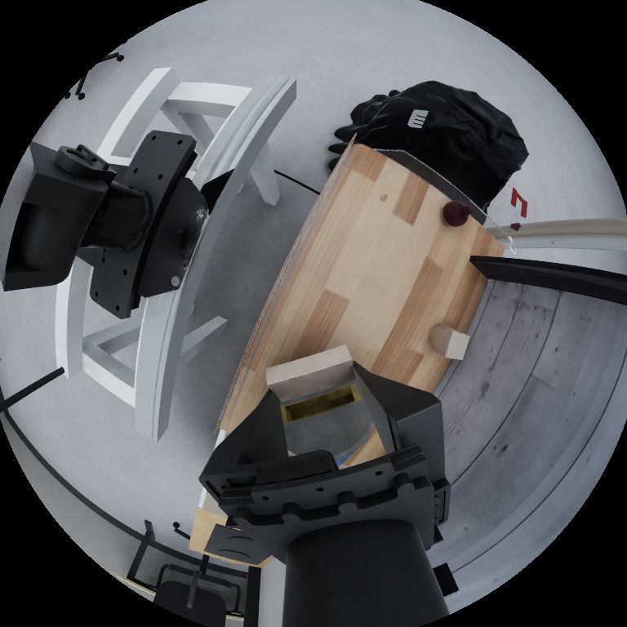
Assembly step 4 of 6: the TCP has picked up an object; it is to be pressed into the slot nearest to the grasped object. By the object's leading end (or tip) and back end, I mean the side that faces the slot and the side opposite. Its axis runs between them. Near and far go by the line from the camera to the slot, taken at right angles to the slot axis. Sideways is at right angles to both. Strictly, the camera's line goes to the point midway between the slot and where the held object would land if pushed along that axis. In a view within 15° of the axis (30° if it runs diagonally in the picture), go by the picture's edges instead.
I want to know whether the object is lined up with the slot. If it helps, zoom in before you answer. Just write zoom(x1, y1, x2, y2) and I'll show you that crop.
zoom(230, 290, 390, 450)
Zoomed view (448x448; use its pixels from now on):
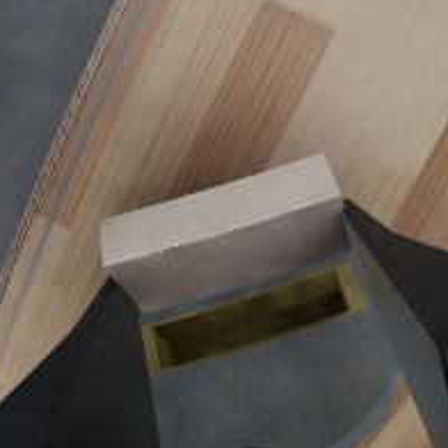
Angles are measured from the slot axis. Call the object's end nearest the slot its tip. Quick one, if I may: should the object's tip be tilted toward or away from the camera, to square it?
Away
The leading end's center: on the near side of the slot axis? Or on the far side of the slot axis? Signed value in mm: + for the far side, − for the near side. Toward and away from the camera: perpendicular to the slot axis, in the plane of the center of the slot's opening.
4.2
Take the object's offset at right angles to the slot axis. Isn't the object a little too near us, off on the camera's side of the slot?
No
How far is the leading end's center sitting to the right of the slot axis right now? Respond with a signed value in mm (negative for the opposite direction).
6.0
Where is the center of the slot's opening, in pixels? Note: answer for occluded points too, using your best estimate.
[249, 321]
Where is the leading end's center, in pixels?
[241, 265]
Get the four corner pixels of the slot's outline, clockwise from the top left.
[152, 327], [335, 269], [351, 310], [160, 369]
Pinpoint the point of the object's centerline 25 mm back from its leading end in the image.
[218, 216]
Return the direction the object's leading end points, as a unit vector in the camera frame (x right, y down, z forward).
[0.23, 0.71, 0.67]
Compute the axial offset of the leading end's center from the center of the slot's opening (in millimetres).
26.8 mm
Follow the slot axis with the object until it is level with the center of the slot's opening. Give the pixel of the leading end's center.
[260, 300]
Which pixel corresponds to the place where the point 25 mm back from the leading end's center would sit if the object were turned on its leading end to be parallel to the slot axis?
[219, 222]
